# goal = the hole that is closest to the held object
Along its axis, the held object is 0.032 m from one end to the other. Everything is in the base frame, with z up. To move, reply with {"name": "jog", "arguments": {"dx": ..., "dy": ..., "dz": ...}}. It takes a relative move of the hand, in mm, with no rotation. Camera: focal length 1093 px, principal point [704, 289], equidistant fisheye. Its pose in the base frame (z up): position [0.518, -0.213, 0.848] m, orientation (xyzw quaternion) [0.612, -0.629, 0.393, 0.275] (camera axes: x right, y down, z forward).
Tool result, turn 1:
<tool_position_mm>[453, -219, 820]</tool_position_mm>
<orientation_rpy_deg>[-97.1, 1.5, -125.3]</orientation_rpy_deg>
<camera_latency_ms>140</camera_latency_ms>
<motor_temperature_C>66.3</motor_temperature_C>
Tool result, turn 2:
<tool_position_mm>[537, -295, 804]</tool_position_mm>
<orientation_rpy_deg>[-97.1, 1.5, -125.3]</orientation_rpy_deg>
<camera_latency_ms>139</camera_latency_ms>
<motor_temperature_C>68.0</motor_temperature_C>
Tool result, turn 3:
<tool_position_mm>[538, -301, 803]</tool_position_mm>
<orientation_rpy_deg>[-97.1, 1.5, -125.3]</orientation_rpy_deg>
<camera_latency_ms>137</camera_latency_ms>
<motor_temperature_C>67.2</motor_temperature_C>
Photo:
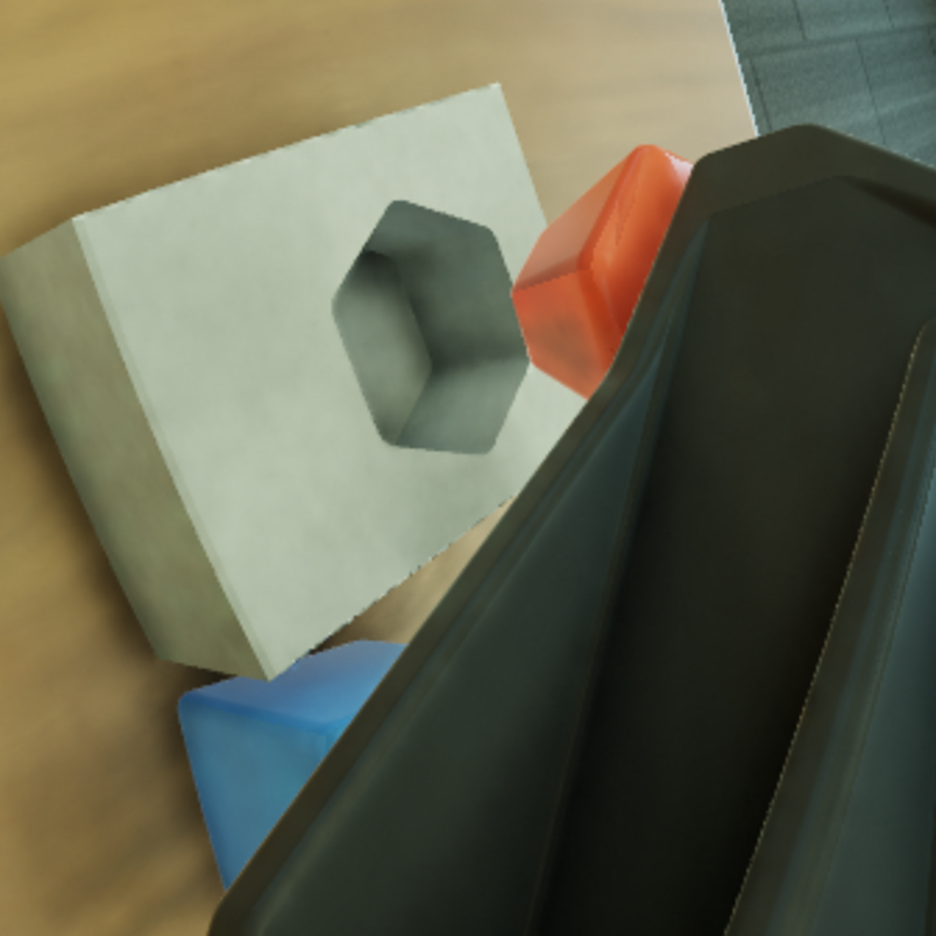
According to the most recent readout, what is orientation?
[-97.1, 1.5, -125.3]

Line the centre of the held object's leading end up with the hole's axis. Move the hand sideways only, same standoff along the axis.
{"name": "jog", "arguments": {"dx": 0, "dy": -2, "dz": 0}}
